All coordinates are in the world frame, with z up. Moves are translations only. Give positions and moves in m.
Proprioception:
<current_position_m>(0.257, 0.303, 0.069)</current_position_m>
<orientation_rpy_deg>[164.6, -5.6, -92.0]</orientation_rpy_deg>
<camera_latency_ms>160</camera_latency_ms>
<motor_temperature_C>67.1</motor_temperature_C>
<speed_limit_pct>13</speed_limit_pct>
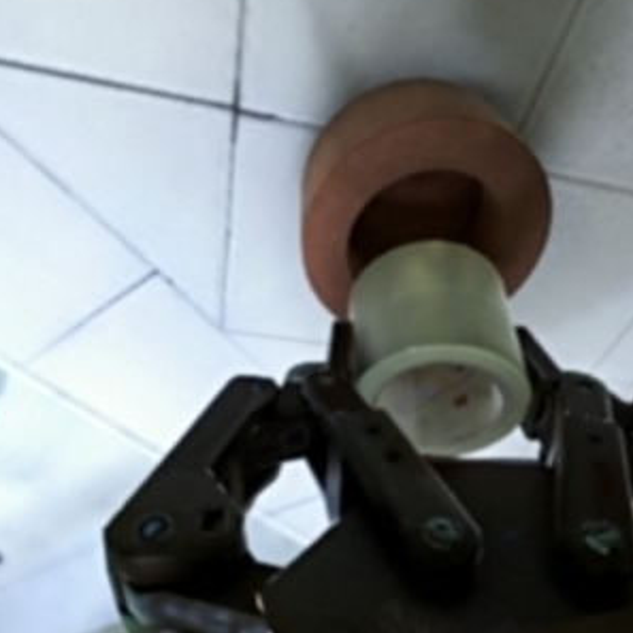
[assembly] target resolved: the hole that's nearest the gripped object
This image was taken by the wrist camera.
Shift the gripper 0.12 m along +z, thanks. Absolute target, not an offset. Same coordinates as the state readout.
(0.257, 0.303, 0.189)
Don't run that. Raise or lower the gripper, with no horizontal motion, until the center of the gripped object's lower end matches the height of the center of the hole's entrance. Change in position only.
(0.000, 0.000, -0.010)
